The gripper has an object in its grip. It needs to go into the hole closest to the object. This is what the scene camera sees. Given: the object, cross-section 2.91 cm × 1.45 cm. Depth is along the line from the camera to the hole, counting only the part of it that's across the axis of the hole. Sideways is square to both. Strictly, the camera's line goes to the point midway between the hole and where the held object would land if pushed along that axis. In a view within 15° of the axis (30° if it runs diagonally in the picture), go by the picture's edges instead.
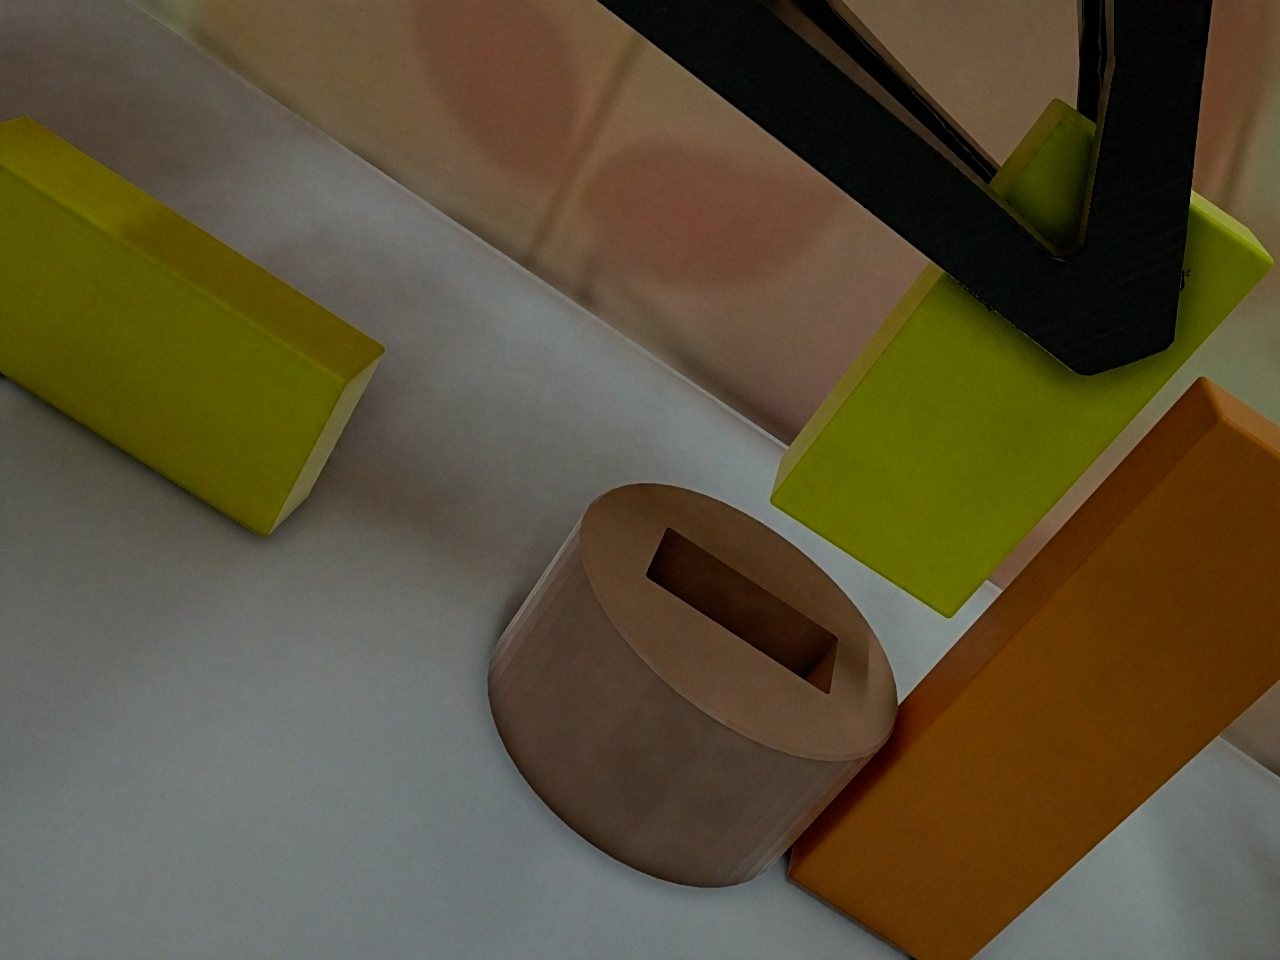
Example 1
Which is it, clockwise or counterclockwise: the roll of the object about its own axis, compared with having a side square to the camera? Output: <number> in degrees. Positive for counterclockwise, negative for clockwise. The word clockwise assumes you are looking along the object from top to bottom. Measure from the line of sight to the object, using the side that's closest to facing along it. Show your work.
Across its bottom, its midline runs from (773, 480) to (949, 594)
Square to the camera, that would run from (779, 470) to (946, 606)
So it's rolled about 14° counterclockwise
Answer: 14

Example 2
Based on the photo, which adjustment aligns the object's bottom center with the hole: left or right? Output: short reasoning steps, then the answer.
Bottom at (861, 537), hole at (745, 608)
Gap along the axis ≈ 18.0 mm
Pushed straight in, it lands at (788, 627)
Its miss has a component of 45.6 px right
Scale that way ≈ 7.1 px/mm
Offset = 45.6 / 7.1 = 6.4 mm
Answer: left

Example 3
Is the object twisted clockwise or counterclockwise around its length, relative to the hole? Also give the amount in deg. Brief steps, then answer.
Across its bottom, its midline runs from (773, 480) to (949, 594)
Matched to the hole, that would run from (773, 479) to (949, 595)
So it's rolled about 1° counterclockwise
Answer: 1 degree counterclockwise

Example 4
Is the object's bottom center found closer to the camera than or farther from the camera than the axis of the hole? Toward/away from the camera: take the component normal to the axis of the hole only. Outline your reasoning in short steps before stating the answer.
Bottom at (861, 537), hole at (745, 608)
Gap along the axis ≈ 18.0 mm
Pushed straight in, it lands at (788, 627)
Its miss has a component of 12.2 px farther from the camera
Scale that way ≈ 3.39 px/mm
Offset = 12.2 / 3.39 = 3.6 mm
Answer: farther

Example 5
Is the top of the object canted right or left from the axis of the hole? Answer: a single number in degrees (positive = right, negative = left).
0

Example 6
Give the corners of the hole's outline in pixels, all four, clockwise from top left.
(667, 526), (838, 637), (829, 696), (644, 576)

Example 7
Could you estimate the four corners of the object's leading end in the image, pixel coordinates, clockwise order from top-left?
(779, 458), (949, 569), (949, 622), (767, 503)

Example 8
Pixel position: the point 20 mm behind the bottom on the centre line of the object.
(952, 429)

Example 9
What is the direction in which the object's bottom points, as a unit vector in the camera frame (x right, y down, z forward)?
[-0.50, 0.73, 0.47]

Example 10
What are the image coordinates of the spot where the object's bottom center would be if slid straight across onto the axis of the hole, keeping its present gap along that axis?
(817, 516)

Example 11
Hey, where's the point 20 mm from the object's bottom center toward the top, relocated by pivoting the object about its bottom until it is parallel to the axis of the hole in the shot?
(951, 428)
